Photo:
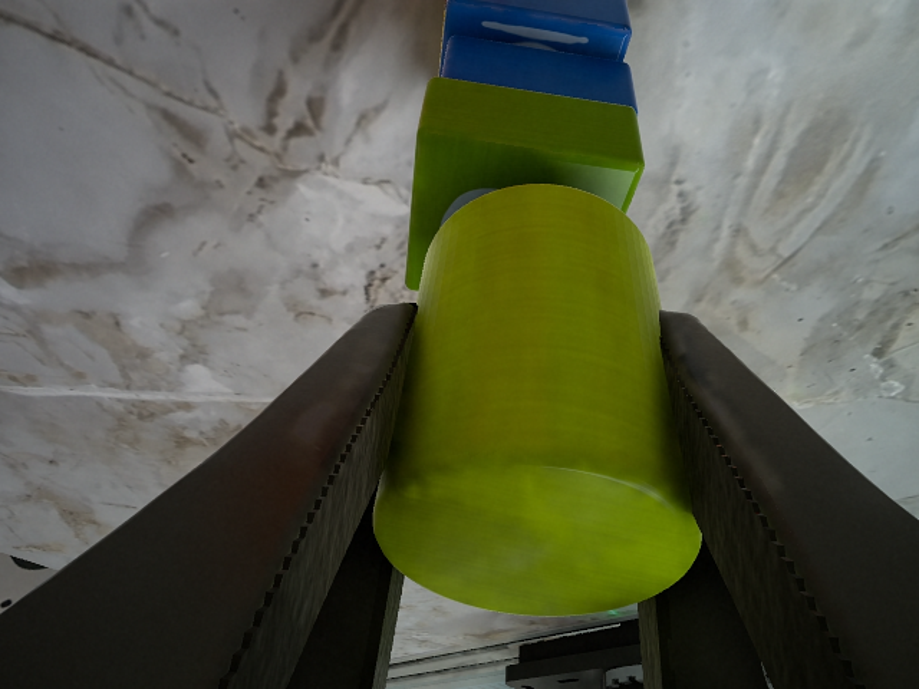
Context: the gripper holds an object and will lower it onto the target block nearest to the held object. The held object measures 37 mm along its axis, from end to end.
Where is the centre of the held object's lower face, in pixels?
(536, 278)
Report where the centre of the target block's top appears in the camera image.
(512, 236)
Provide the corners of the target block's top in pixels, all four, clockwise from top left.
(415, 131), (647, 163), (587, 318), (405, 294)
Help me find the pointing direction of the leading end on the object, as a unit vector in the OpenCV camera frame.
[0.09, -0.71, 0.70]
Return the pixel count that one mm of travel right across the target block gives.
7.3
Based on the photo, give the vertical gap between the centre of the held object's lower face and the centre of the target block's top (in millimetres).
9.8 mm
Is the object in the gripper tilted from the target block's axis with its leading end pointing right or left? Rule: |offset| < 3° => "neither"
neither
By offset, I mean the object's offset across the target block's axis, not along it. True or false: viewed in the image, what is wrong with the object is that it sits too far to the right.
True
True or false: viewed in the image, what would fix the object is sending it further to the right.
False
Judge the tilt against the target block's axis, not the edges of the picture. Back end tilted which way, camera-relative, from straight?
Toward the camera.
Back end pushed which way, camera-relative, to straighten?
Away from the camera.
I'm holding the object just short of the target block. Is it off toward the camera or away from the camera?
It's off toward the camera.
